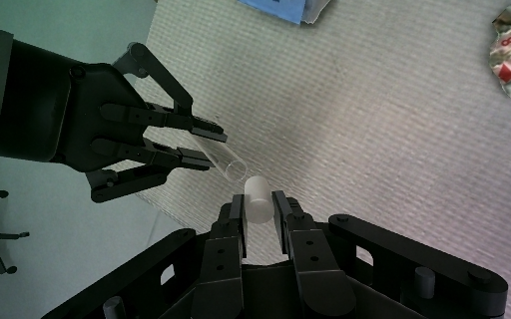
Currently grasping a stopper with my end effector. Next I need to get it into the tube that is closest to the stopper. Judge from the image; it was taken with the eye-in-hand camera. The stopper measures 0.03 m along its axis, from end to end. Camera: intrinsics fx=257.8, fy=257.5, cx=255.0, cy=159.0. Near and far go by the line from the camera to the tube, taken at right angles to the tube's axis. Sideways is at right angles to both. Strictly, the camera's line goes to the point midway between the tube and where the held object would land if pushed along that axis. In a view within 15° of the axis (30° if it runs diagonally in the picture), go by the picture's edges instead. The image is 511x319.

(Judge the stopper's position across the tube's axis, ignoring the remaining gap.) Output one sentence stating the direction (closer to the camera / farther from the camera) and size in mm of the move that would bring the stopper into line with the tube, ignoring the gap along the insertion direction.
Move it 4.9 mm farther from the camera.

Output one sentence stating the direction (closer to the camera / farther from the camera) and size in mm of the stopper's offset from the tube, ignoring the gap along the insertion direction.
The stopper is 4.9 mm closer to the camera.

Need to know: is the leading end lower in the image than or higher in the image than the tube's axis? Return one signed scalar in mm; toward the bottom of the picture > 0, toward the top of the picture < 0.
-3.1

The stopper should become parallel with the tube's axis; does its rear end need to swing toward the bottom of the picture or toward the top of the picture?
up

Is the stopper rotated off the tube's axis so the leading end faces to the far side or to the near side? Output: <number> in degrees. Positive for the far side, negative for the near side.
15
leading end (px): (256, 184)
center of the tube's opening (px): (236, 171)
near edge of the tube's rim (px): (230, 165)
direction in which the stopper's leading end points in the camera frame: [-0.06, -0.47, 0.88]
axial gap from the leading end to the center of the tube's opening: 33.5 mm
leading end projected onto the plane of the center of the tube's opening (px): (236, 165)
